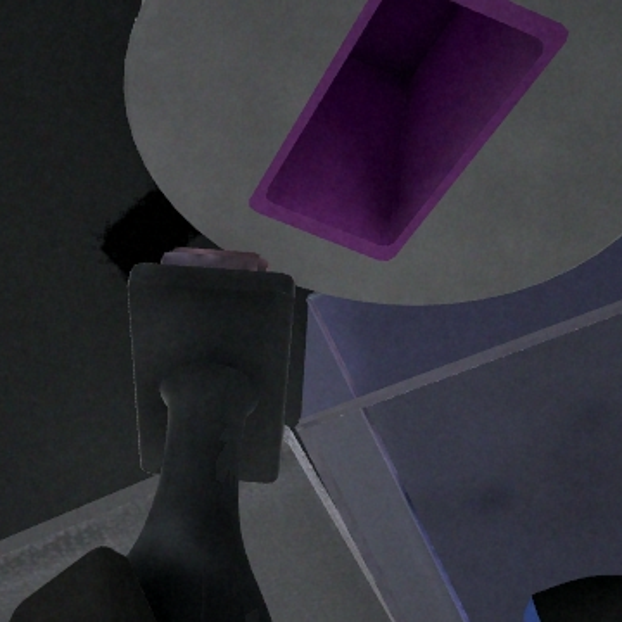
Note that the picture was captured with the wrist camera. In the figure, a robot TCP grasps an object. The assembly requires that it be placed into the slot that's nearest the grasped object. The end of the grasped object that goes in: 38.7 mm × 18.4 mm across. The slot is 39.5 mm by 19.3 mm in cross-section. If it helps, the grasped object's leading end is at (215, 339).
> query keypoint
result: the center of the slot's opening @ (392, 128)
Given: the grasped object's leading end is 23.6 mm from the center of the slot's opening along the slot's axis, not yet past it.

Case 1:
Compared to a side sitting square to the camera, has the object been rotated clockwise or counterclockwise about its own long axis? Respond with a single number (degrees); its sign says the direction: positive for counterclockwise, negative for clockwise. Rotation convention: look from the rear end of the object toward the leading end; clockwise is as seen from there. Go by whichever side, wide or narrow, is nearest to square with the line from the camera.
4
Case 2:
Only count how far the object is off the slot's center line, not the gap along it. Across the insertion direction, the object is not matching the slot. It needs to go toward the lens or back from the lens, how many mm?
Toward the lens, 18.4 mm.
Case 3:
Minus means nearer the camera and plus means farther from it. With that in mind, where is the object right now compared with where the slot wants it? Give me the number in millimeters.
+18.4 mm
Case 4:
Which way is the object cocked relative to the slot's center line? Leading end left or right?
Left
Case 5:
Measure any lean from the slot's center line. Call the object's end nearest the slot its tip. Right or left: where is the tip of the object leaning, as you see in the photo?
left
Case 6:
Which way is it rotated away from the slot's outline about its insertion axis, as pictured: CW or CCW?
CCW
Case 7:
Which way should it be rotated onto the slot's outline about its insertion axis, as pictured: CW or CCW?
CW
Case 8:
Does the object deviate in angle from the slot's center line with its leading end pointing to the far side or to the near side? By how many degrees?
Far side, 2°
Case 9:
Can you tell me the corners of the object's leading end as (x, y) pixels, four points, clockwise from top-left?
(163, 243), (271, 250), (260, 421), (169, 414)
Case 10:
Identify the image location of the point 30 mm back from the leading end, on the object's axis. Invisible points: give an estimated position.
(190, 550)
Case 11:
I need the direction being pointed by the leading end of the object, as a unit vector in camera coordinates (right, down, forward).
[0.12, -0.75, 0.65]
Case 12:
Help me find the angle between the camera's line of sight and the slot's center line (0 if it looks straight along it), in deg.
41°
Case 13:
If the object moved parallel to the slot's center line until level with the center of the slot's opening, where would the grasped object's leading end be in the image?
(246, 207)
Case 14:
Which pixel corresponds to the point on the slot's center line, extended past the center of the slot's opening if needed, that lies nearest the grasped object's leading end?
(374, 267)
